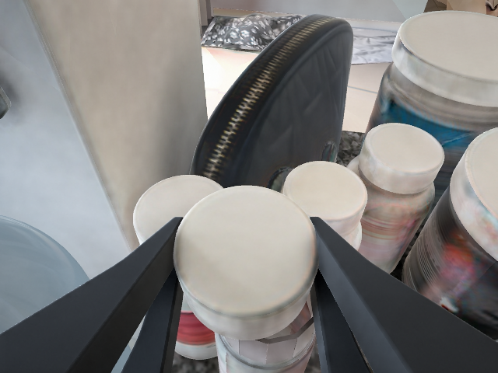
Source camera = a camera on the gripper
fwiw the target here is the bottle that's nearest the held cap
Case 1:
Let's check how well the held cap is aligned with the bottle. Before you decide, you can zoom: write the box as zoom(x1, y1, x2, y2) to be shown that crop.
zoom(150, 123, 400, 373)
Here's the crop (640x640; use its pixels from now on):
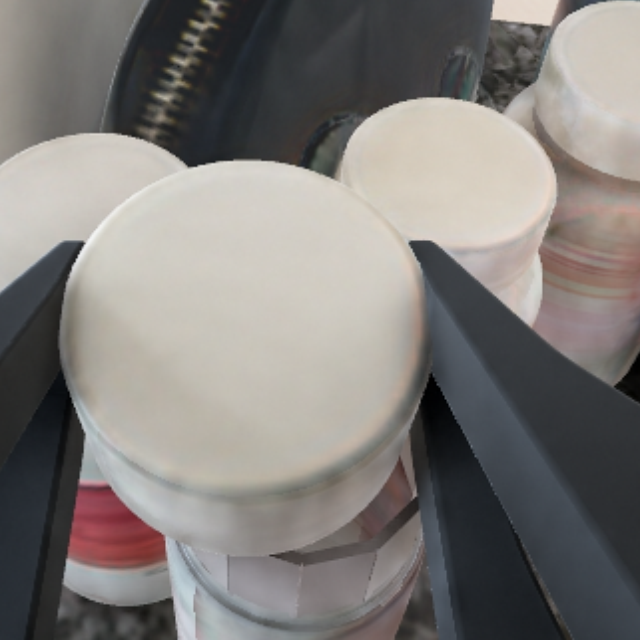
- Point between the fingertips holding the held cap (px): (247, 280)
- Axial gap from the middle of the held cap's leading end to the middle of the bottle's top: 4.6 mm
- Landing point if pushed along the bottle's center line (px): (247, 408)
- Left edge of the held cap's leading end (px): (87, 379)
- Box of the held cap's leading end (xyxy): [86, 251, 407, 559]
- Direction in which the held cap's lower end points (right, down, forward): [0.00, 0.59, 0.81]
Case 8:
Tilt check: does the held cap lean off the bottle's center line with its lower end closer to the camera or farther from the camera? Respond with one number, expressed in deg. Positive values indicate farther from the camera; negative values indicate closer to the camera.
6
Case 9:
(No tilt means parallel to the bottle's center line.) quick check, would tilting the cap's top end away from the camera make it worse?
no
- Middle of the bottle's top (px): (305, 426)
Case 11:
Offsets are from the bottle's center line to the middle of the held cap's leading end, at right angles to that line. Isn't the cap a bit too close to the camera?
No
